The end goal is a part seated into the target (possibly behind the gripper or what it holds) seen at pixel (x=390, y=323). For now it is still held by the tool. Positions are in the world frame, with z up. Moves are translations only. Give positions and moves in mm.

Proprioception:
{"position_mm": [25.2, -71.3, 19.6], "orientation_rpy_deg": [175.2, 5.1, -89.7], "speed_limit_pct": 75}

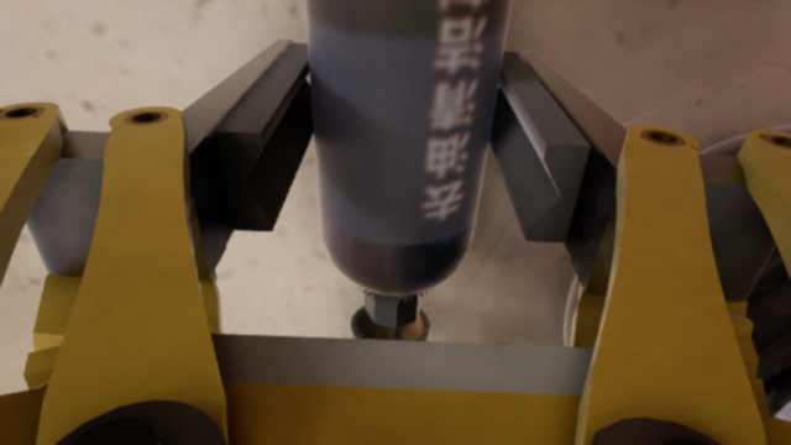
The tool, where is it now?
[25.2, -71.3, 19.6]
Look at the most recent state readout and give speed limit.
75%
